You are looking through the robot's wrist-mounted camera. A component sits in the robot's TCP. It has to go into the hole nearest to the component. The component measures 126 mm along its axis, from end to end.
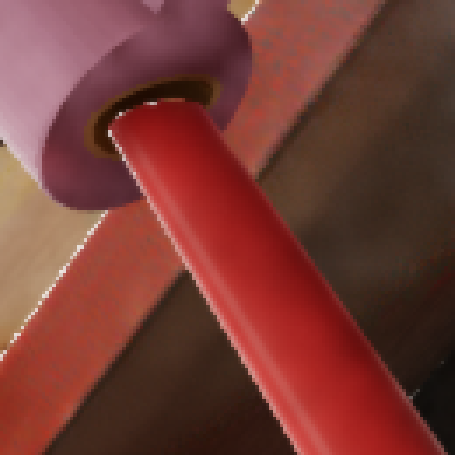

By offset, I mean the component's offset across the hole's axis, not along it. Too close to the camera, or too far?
Too close.
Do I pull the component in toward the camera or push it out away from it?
Push it out away from the camera, 3.7 mm.
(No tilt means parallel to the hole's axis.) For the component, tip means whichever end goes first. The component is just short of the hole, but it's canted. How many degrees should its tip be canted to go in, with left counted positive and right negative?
+8°
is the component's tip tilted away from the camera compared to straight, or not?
no
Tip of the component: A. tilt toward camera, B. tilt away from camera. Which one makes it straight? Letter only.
B
